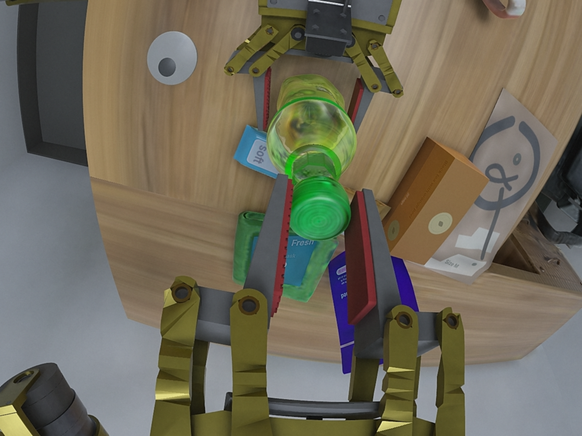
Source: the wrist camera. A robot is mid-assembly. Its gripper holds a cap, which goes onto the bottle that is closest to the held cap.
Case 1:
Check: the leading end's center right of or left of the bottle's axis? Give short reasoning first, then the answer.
Leading end at [318, 198], bottle at [313, 182]
Gap along the axis ≈ 9.8 mm
Pushed straight on, it lands at [317, 188]
Its miss has a component of 3.6 px right
Scale that way ≈ 1.89 px/mm
Offset = 3.6 / 1.89 = 1.9 mm
Answer: right
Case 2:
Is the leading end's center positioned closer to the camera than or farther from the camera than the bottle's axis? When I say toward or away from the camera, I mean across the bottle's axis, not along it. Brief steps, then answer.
Leading end at [318, 198], bottle at [313, 182]
Gap along the axis ≈ 9.8 mm
Pushed straight on, it lands at [317, 188]
Its miss has a component of 6.0 px farther from the camera
Scale that way ≈ 1.63 px/mm
Offset = 6.0 / 1.63 = 3.7 mm
Answer: farther
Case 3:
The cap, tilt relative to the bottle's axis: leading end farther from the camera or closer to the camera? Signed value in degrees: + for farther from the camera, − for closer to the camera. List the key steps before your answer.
If it were straight, the cap would be seen about 33° from end-on
It's seen about 38° from end-on
Its back end leans 38 - 33 = 5° farther from the camera, so its leading end points closer to the camera
Answer: -5
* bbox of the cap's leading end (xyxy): [290, 175, 346, 219]
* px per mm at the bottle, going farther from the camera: 1.7
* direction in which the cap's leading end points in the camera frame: [0.05, -0.67, 0.74]
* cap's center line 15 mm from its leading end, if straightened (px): [319, 216]
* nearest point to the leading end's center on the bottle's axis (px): [314, 192]
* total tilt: 5°
